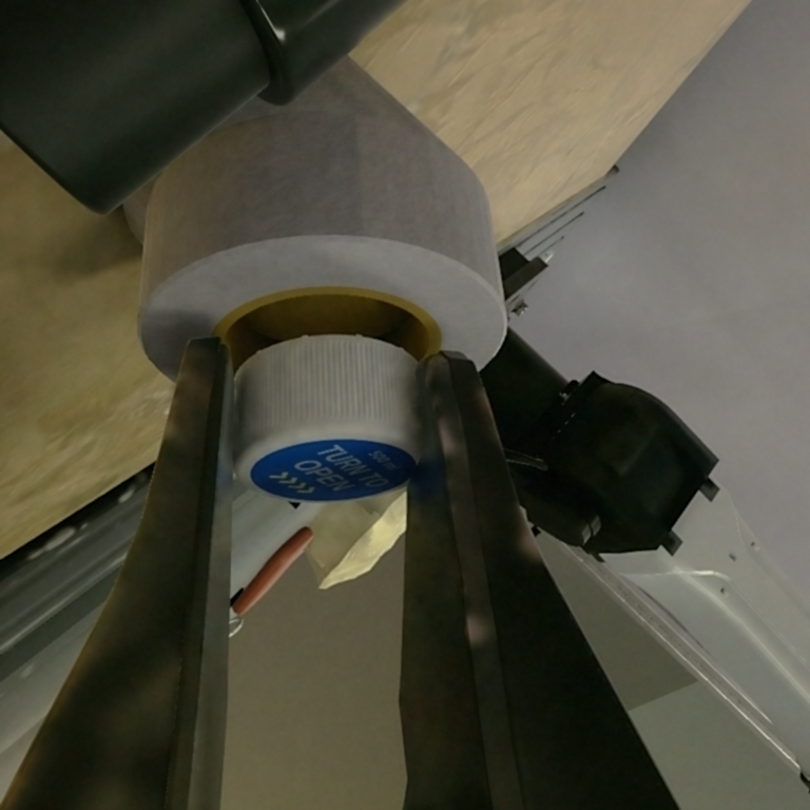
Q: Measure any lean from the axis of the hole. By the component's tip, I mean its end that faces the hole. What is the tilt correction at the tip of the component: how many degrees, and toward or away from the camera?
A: 4° toward the camera

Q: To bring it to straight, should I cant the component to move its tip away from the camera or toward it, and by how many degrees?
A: Tip toward the camera, 4°

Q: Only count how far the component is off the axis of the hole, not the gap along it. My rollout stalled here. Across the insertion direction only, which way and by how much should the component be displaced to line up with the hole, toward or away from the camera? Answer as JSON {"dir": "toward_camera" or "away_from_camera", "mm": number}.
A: {"dir": "toward_camera", "mm": 6}

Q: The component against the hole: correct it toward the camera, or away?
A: toward the camera
